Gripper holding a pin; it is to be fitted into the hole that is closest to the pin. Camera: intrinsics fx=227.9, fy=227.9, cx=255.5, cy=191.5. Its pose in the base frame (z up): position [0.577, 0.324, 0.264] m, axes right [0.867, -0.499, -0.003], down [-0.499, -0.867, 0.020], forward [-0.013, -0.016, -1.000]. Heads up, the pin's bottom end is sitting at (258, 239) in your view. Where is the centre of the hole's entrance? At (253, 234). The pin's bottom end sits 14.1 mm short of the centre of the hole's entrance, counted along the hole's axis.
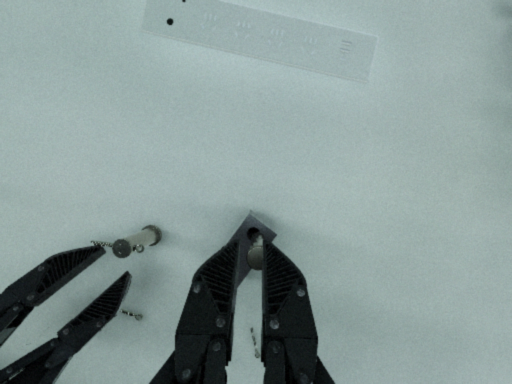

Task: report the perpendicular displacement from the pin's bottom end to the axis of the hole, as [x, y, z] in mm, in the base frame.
[-3.2, 4.2, 0.0]
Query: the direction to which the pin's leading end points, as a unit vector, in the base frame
[0.00, 0.00, -1.00]
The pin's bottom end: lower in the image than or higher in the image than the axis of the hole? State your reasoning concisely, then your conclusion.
Leading end at (258, 239), hole at (253, 234)
Gap along the axis ≈ 14.1 mm
Pushed straight in, it lands at (258, 235)
Its miss has a component of 1.9 px toward the bottom of the picture
Scale that way ≈ 0.94 px/mm
Offset = 1.9 / 0.94 = 2.0 mm
Answer: Lower
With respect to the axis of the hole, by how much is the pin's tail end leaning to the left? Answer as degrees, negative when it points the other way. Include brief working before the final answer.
Leading end at (258, 239)
50 mm back along its center line: (258, 253)
If it were straight, that would be at (258, 253)
The difference has a component of 0.1 px to the right
At about 1.29 px/mm, that's 0.1 / 1.29 = 0.1 mm
Its tail end leans asin(0.1 / 50) = 0° that way
Answer: 0
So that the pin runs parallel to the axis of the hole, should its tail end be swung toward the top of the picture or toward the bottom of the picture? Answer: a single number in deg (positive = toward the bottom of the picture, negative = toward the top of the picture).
0
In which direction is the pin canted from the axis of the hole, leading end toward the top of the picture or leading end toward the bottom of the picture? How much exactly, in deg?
0°
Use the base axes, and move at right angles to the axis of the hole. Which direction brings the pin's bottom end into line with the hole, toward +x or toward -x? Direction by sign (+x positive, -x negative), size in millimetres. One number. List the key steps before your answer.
Move to the right ≈ -4.8 mm, along [0.87, -0.50, 0.00]
Move toward the bottom of the picture ≈ -2.0 mm, along [-0.50, -0.87, 0.00]
x: -4.8 × 0.87 + -2.0 × -0.5 = -3.2 mm
Answer: -3.2
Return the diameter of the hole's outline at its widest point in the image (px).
14 px
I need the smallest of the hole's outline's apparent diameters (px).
14 px
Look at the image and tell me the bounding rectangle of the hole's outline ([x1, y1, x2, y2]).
[246, 227, 260, 240]
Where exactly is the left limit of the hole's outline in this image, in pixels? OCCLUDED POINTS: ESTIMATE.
(246, 234)
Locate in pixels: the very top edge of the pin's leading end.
(258, 232)
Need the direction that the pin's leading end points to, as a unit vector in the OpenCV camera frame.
[0.00, -0.01, 1.00]
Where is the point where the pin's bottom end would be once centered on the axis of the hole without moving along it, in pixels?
(253, 236)
